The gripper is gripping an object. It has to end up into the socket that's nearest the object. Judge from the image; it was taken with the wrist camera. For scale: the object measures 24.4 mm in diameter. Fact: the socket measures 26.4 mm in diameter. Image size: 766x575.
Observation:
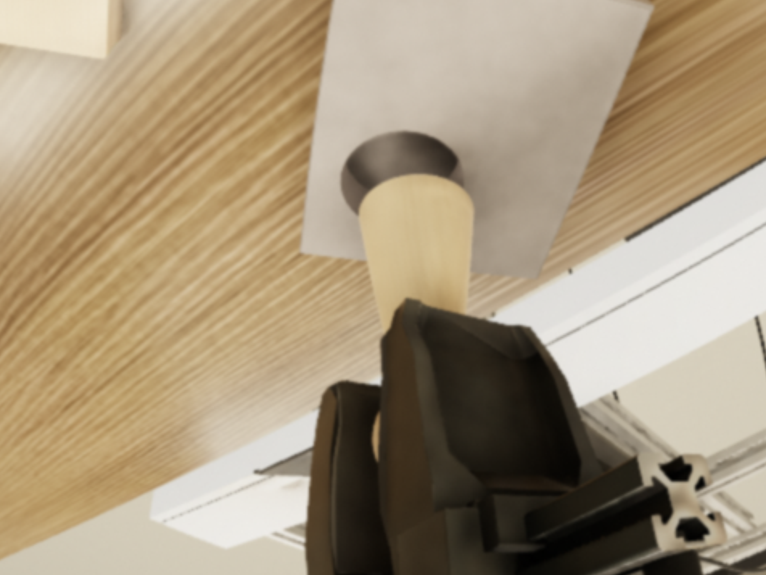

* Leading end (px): [416, 214]
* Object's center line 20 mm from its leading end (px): [421, 292]
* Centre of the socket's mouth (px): [402, 183]
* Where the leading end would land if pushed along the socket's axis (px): [415, 200]
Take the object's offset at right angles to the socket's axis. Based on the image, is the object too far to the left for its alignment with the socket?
No
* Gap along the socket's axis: 5 mm
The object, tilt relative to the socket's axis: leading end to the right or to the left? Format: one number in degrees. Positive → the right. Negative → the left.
0
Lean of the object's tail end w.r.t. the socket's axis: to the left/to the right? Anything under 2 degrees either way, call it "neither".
neither
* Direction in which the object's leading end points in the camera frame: [-0.12, -0.76, 0.64]
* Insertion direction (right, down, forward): [-0.12, -0.65, 0.75]
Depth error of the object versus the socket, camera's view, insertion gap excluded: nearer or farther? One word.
farther
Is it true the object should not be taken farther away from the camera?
Yes
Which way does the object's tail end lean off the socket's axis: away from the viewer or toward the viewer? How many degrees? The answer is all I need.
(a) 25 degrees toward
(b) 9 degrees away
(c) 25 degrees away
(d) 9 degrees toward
b
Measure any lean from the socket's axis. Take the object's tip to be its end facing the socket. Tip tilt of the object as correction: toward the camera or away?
As correction, the tip should be tilted 9° away from the camera.
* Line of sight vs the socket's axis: 37 degrees
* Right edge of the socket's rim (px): [464, 180]
